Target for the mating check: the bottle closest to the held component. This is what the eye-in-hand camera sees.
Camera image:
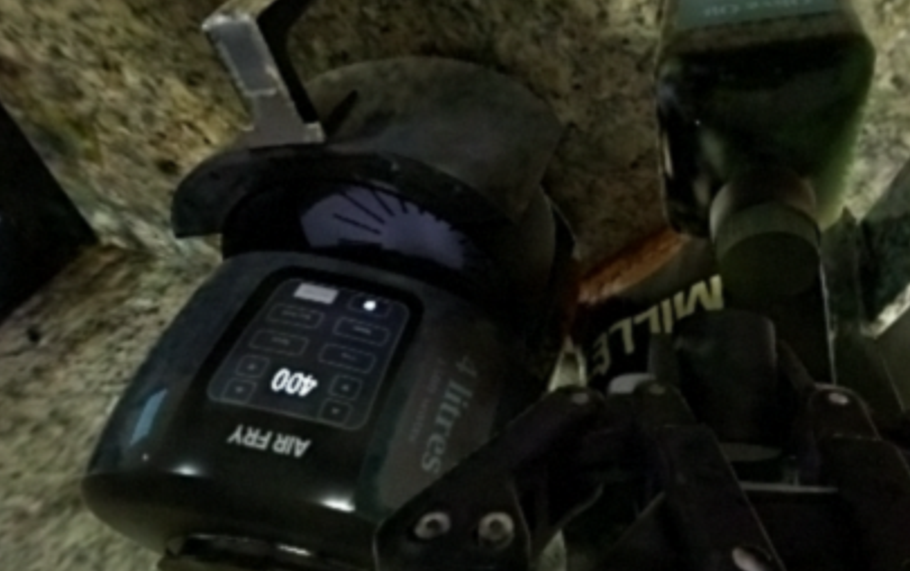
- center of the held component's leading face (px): (721, 329)
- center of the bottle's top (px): (768, 269)
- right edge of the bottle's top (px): (821, 265)
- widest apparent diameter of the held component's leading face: 102 px
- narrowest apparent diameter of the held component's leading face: 39 px
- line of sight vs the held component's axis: 67°
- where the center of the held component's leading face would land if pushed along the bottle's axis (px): (720, 316)
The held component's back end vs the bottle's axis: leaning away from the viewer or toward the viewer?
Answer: away
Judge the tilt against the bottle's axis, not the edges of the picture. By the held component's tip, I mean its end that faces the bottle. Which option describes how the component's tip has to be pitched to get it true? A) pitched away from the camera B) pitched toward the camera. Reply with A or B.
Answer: A
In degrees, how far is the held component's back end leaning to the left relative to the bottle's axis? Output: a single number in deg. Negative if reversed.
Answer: 1
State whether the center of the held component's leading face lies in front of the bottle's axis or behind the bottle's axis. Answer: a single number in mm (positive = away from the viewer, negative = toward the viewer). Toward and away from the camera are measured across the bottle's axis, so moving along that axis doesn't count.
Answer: 18.5
